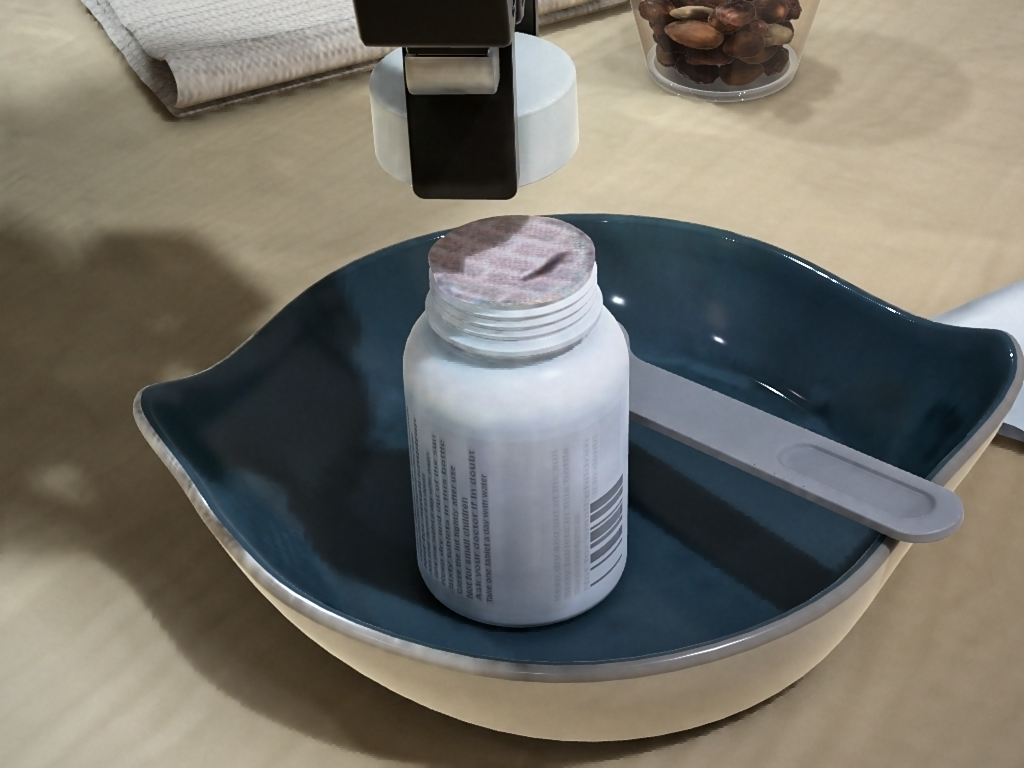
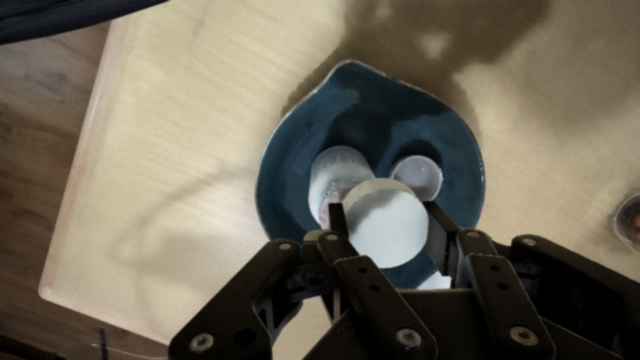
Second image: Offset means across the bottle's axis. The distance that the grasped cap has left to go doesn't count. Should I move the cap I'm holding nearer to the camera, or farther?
I should move it farther.
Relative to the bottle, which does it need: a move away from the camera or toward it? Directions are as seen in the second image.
away
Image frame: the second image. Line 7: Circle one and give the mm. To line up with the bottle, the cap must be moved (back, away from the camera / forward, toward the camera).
Back, away from the camera, 3.7 mm
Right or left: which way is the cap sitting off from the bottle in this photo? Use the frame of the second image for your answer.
right
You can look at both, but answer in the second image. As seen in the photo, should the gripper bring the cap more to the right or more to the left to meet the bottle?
It should bring it more to the left.
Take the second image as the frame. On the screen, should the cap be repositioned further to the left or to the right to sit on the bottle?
It should be repositioned further to the left.
